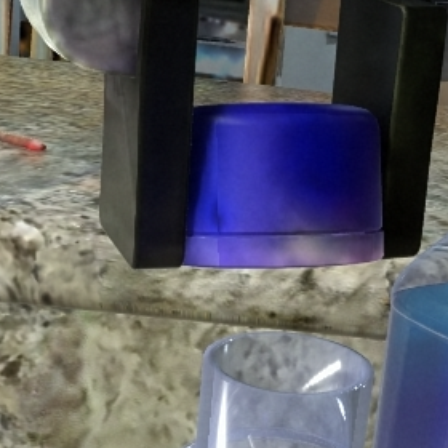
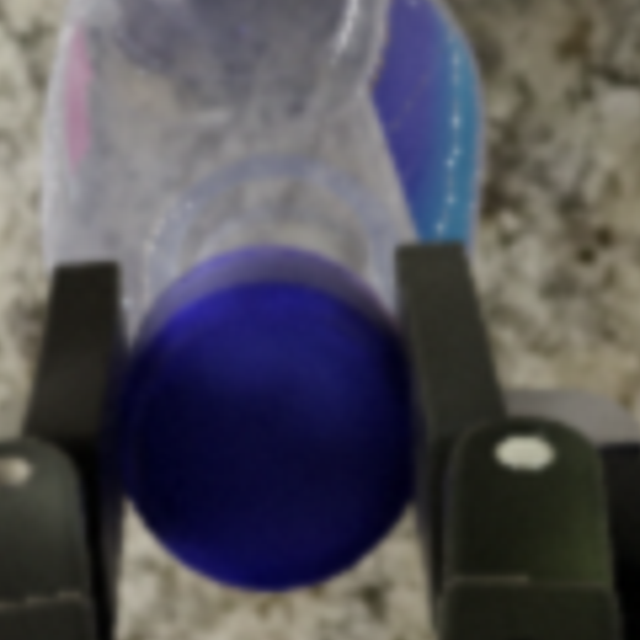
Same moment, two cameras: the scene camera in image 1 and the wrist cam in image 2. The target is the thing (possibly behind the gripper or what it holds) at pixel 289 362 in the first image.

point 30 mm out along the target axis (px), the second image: [302, 482]
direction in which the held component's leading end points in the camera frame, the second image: [-0.01, 0.02, 1.00]
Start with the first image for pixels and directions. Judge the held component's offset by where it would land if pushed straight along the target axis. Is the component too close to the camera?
No.
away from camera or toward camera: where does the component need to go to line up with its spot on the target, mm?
toward camera, 1.4 mm
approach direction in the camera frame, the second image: [-0.05, -0.22, 0.98]
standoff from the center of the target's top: 15.1 mm
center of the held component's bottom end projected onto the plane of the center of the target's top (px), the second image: [262, 325]
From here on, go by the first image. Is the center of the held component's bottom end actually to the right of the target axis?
no
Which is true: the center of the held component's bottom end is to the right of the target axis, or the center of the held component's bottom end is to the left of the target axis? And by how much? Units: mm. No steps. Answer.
left, 3.4 mm
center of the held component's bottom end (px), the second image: [268, 387]
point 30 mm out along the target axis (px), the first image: [310, 162]
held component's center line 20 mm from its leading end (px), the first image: [273, 119]
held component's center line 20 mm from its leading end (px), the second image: [270, 439]
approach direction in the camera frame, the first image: [-0.12, 0.95, 0.30]
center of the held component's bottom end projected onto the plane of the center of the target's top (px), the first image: [266, 356]
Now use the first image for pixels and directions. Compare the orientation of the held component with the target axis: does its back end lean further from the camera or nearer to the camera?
further
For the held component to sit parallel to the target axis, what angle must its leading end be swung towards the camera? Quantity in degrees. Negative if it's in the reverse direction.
-12
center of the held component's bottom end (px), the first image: [276, 259]
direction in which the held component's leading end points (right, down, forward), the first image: [0.01, 0.99, 0.10]
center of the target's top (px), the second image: [285, 344]
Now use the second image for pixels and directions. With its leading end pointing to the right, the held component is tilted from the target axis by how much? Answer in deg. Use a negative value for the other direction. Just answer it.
1
